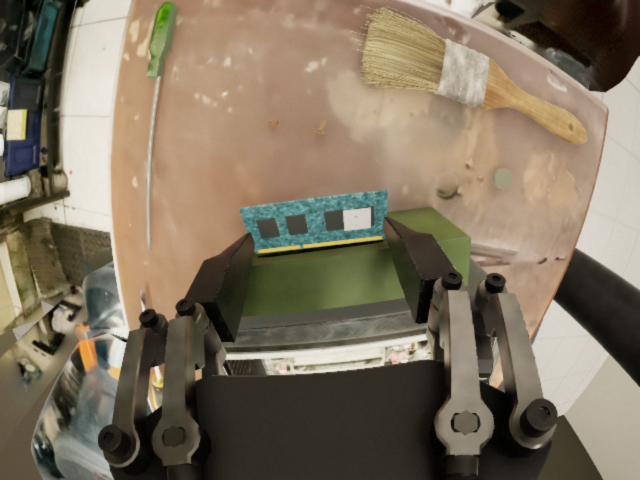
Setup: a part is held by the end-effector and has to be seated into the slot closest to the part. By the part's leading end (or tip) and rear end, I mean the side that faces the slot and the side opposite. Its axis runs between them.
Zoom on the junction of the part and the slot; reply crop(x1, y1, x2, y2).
crop(130, 100, 410, 380)
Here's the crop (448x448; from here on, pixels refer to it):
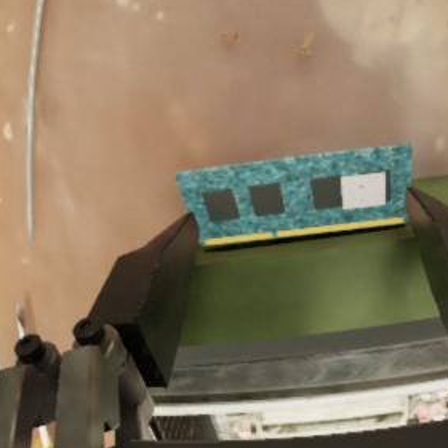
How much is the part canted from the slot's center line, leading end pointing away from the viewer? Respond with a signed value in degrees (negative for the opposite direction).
23
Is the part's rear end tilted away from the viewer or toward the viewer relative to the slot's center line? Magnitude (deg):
toward, 23°
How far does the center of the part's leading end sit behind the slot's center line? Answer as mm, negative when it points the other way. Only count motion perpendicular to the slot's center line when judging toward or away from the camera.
-0.3
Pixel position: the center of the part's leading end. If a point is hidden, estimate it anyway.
[303, 233]
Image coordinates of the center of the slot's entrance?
[307, 237]
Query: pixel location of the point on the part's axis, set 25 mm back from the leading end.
[293, 172]
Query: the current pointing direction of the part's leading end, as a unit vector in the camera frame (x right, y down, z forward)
[0.12, 0.71, 0.69]
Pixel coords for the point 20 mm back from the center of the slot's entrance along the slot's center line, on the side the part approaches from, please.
[297, 178]
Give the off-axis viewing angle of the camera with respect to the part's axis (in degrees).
45°
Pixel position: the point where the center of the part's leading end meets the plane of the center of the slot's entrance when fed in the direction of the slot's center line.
[304, 238]
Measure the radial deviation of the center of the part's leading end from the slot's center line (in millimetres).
0.9 mm
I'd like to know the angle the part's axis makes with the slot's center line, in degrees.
23°
